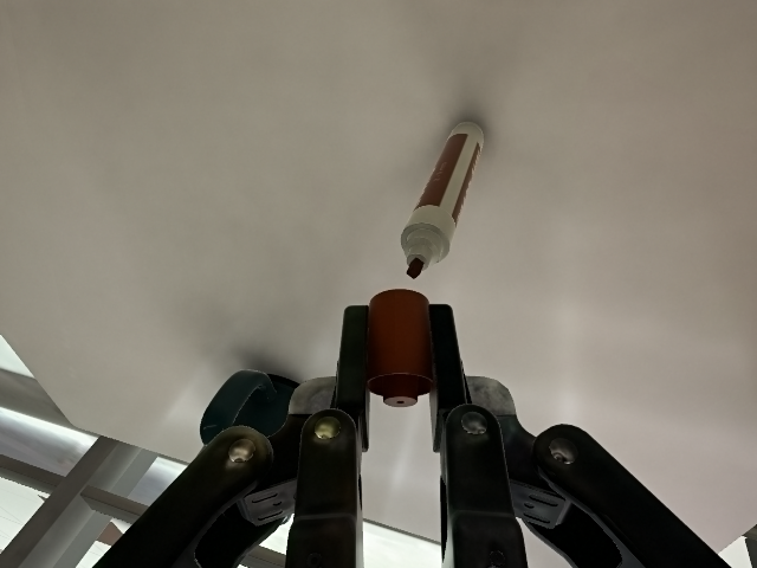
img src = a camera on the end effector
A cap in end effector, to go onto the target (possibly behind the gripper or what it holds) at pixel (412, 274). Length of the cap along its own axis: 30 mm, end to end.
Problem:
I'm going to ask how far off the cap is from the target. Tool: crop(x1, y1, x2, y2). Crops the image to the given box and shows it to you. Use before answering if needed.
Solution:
crop(320, 220, 480, 380)
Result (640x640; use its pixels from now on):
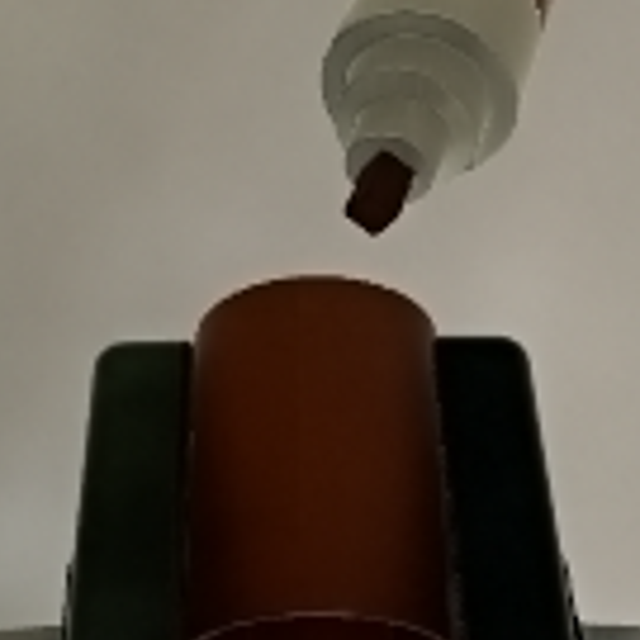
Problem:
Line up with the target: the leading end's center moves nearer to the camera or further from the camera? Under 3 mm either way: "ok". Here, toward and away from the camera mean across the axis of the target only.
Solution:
ok
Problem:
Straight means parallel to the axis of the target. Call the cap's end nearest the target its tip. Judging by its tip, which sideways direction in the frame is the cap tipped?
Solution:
Left
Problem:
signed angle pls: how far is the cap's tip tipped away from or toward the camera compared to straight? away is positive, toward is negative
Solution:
-13°
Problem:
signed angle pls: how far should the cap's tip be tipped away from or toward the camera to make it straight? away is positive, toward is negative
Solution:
+13°
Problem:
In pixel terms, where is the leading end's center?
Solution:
[315, 337]
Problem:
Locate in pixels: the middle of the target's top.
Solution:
[370, 215]
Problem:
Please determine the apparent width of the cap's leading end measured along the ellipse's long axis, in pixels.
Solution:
242 px
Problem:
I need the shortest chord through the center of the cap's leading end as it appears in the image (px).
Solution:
121 px
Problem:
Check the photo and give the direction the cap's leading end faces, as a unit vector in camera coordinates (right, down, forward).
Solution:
[0.01, -0.84, 0.54]
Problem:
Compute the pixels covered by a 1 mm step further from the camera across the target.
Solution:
9.3
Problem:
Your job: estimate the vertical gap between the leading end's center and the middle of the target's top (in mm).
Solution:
15.1 mm
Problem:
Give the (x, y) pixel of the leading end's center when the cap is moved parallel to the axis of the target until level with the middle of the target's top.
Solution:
[365, 214]
